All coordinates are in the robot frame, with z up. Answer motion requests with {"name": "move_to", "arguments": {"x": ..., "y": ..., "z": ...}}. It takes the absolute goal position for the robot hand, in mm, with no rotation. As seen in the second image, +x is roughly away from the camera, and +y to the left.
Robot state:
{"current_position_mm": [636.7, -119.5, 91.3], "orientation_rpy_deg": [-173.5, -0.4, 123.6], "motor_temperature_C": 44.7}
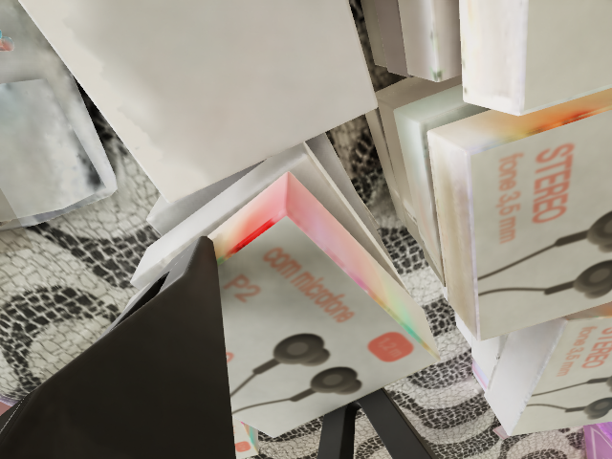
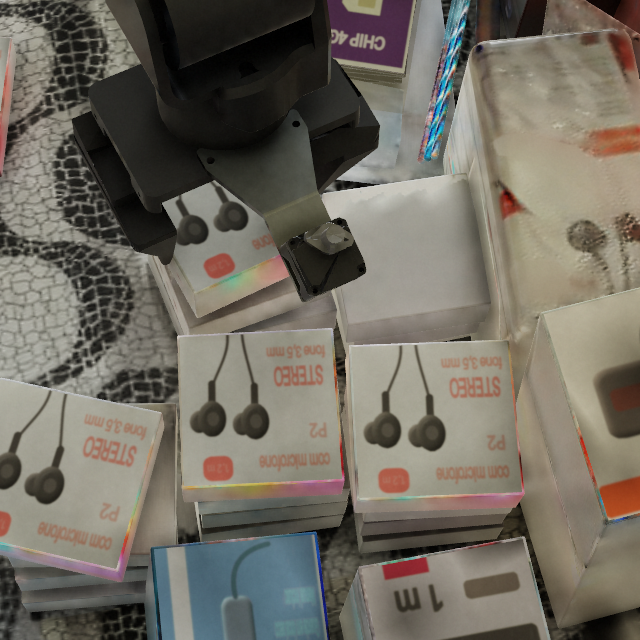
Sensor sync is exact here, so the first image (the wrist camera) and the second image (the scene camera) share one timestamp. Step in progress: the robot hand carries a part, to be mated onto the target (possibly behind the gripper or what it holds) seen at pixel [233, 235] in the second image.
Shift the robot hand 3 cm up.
{"name": "move_to", "arguments": {"x": 636.7, "y": -119.5, "z": 121.3}}
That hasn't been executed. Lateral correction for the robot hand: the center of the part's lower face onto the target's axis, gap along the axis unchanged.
{"name": "move_to", "arguments": {"x": 636.7, "y": -119.7, "z": 91.3}}
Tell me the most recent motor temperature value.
44.7 C
